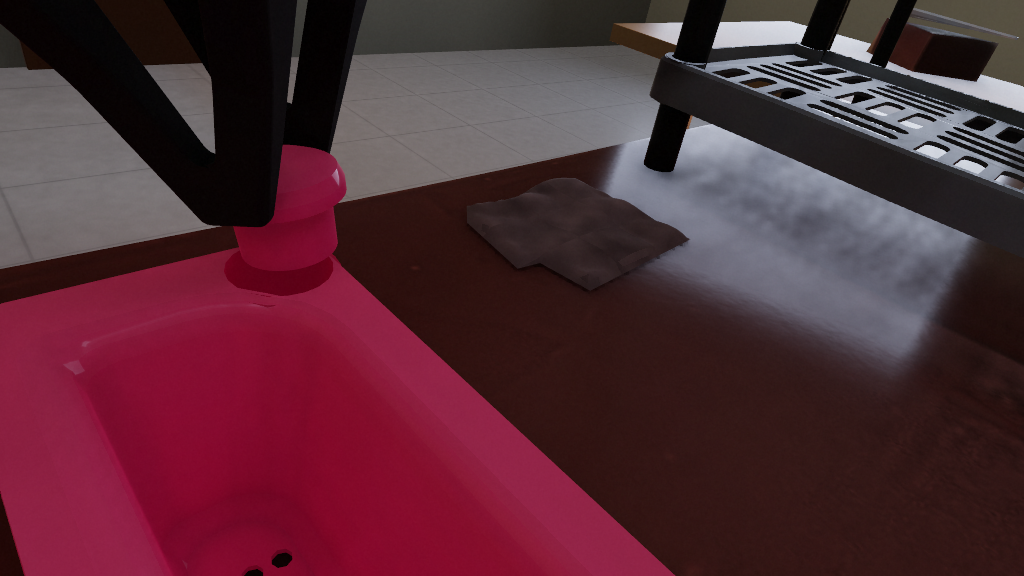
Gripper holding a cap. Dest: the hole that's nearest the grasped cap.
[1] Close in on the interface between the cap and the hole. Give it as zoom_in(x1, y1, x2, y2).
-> zoom_in(180, 170, 390, 380)
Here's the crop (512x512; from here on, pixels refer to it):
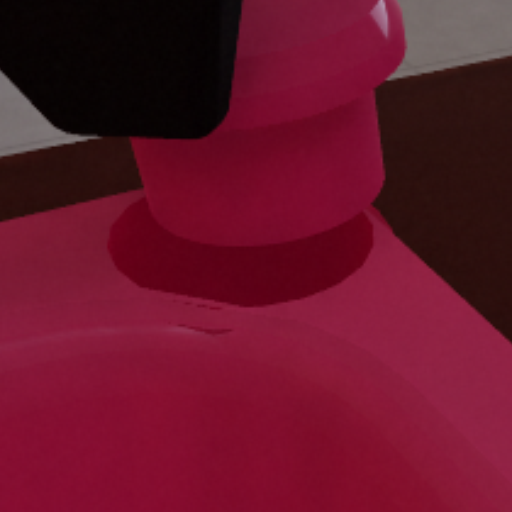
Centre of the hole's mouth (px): (244, 236)
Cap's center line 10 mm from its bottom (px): (250, 94)
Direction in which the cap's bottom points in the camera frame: [-0.03, 0.83, 0.56]
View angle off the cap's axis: 61°
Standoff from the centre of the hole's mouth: 2.9 mm
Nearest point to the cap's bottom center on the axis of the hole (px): (243, 210)
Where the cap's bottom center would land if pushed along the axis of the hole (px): (270, 211)

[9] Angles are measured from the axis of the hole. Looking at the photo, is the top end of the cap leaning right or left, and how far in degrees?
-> Left, 7°

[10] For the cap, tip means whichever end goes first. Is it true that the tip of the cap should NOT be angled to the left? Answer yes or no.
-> no

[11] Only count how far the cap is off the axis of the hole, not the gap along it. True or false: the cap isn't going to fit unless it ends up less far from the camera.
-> True

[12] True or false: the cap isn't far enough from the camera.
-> False
